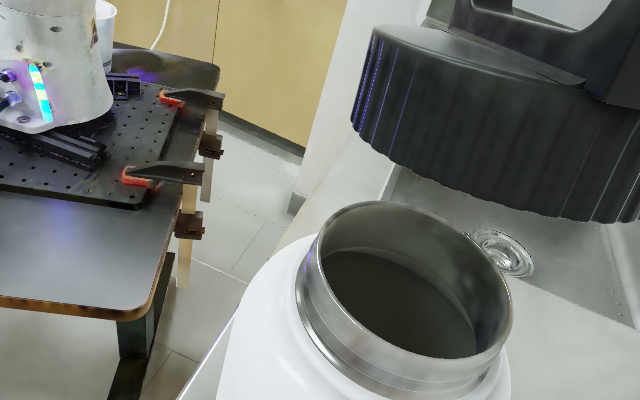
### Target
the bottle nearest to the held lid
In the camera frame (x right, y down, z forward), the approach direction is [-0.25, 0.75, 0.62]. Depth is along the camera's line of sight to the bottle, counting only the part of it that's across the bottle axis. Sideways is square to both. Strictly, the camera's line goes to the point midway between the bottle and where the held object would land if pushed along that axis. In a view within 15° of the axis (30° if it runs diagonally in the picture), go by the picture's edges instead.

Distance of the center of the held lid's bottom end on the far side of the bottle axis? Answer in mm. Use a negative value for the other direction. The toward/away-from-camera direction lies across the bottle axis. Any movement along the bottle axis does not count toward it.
9
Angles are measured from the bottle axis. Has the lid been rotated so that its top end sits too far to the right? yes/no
no
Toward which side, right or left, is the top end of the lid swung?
left
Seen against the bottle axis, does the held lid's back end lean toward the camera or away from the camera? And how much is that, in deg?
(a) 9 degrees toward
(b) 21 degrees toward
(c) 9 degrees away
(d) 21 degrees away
c
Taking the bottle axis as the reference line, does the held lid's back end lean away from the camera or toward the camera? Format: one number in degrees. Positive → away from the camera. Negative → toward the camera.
9
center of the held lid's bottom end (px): (490, 150)
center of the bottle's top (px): (415, 268)
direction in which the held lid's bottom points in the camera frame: [-0.19, 0.88, 0.44]
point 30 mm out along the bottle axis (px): (464, 184)
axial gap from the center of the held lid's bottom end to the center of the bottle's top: 37 mm
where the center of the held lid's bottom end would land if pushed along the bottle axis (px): (429, 253)
